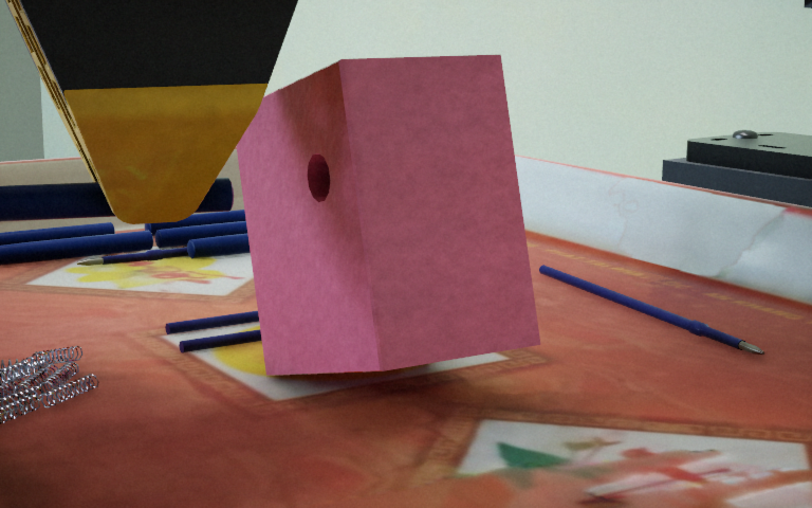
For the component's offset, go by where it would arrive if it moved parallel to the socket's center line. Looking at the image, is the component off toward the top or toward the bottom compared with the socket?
It's off toward the bottom of the image.
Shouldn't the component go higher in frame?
Yes
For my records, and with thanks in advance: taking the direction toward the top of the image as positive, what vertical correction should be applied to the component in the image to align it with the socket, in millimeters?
+2 mm
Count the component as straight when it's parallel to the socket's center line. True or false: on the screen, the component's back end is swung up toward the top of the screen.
True
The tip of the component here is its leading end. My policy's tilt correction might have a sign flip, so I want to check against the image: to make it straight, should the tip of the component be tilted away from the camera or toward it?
The tip should be tilted away from the camera.
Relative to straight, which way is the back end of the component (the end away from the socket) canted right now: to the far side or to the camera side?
Far side
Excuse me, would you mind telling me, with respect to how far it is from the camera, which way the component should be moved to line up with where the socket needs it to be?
Farther from the camera
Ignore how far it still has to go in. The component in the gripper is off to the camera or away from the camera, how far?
To the camera, 2 mm.
